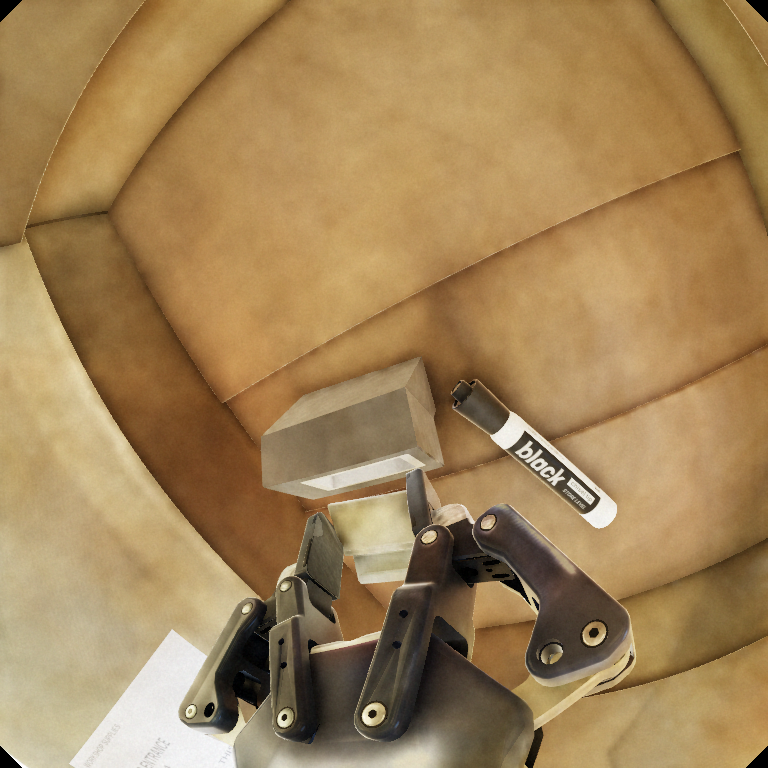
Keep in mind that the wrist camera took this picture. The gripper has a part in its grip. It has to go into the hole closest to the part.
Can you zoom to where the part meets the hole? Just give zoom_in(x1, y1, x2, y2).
zoom_in(270, 420, 470, 620)
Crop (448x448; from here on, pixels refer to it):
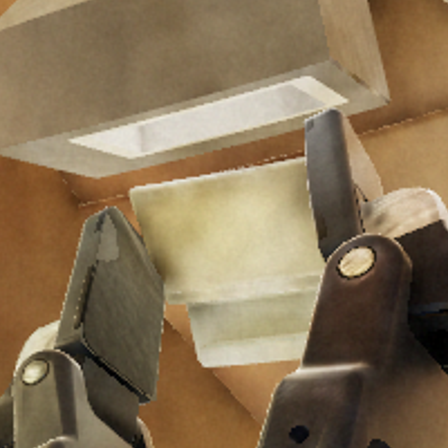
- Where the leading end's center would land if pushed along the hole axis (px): [233, 125]
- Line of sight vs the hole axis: 75°
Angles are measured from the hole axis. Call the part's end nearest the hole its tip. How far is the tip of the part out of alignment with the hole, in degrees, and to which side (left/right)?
2 degrees, left
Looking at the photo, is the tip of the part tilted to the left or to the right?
To the left.
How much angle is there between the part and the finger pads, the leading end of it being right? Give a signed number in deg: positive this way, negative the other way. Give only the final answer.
13
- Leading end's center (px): [240, 168]
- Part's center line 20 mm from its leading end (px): [259, 262]
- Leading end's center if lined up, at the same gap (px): [215, 167]
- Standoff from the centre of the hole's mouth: 9.3 mm
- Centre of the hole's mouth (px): [208, 123]
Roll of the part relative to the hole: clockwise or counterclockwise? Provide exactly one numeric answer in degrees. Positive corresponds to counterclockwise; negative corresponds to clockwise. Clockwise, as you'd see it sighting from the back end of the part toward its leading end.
-2
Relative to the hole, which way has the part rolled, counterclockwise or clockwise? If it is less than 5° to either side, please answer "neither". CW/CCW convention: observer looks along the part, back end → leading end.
neither
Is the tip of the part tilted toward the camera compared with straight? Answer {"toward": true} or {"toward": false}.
{"toward": true}
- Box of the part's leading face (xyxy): [126, 145, 352, 189]
